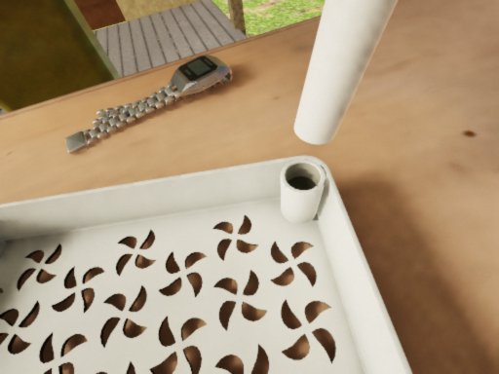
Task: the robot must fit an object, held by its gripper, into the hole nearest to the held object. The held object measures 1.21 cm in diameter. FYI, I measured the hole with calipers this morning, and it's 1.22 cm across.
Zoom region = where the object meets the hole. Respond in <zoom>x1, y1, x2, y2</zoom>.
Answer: <zoom>160, 0, 450, 290</zoom>
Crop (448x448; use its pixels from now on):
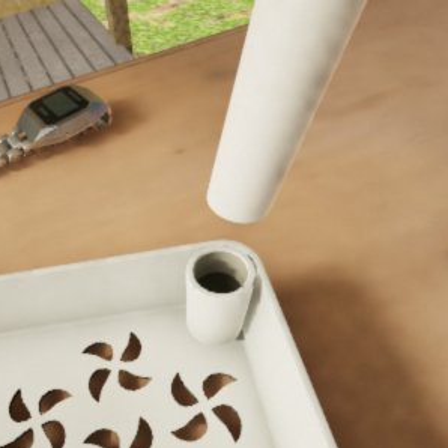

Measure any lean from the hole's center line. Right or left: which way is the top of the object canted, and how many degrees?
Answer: Right, 8.2 degrees

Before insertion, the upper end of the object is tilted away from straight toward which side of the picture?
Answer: Right

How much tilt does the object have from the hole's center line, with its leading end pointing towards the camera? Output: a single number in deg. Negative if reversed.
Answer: 2.5

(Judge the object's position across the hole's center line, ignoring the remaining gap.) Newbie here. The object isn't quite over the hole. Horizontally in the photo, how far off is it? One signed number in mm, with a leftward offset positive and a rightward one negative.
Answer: -1.4 mm

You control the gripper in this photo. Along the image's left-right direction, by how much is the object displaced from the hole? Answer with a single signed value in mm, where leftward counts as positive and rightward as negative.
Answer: -1.4 mm

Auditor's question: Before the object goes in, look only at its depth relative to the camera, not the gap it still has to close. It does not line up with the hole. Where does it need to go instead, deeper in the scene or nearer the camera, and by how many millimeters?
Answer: Nearer the camera, 2.7 mm

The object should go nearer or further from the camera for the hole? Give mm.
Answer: Nearer, 2.7 mm.

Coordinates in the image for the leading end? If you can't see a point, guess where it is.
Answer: [238, 201]

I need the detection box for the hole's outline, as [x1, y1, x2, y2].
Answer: [194, 250, 248, 292]

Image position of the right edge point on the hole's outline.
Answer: [248, 274]

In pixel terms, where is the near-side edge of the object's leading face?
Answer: [235, 223]

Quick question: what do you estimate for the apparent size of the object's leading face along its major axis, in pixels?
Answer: 64 px

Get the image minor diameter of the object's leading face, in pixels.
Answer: 41 px

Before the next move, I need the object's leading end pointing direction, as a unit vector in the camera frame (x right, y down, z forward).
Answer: [-0.03, 0.56, 0.82]

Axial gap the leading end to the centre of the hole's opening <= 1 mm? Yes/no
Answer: no

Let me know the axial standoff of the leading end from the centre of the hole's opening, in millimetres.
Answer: 18.9 mm

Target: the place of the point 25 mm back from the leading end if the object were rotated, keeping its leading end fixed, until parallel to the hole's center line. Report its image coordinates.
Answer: [261, 57]

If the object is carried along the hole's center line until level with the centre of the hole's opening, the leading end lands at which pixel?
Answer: [228, 262]

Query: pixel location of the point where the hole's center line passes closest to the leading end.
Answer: [228, 210]
